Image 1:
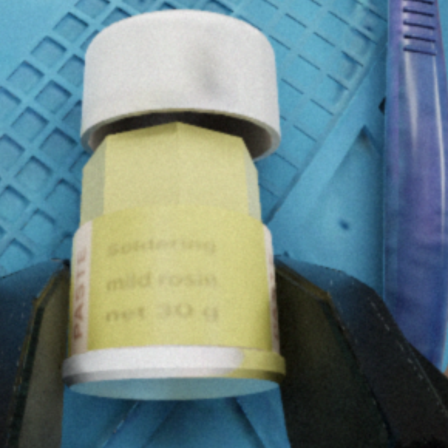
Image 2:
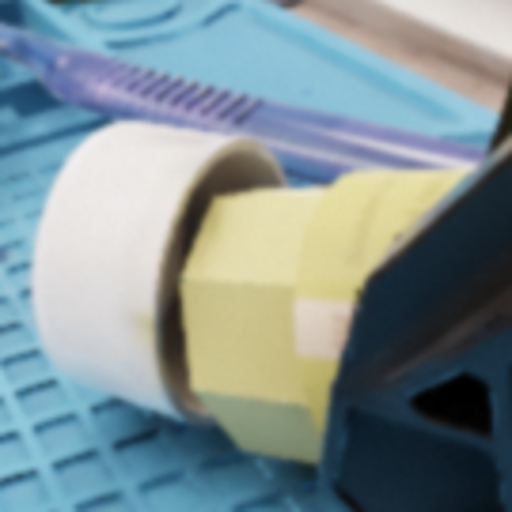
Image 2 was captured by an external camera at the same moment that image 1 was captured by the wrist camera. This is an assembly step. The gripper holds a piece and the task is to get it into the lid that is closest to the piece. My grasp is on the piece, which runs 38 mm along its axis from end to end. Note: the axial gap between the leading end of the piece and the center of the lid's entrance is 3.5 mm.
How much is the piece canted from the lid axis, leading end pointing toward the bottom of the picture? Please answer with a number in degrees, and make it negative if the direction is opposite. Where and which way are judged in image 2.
9.6
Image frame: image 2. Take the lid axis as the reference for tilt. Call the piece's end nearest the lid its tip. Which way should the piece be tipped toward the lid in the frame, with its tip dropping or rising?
rising
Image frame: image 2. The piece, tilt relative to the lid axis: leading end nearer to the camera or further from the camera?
Further
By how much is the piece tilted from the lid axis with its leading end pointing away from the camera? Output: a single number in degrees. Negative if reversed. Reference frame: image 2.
7.1
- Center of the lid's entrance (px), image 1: (180,145)
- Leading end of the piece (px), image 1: (170,168)
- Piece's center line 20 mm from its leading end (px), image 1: (172,278)
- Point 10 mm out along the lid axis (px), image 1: (180,201)
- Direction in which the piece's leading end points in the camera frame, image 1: [0.00, -0.88, 0.47]
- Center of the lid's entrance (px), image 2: (231,281)
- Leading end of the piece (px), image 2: (255,313)
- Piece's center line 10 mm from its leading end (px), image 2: (336,320)
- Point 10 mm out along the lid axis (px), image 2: (312,301)
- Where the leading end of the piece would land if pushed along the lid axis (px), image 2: (227,306)
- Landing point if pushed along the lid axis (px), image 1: (170,149)
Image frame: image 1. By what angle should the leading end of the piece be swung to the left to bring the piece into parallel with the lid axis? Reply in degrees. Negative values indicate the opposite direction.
-1.2
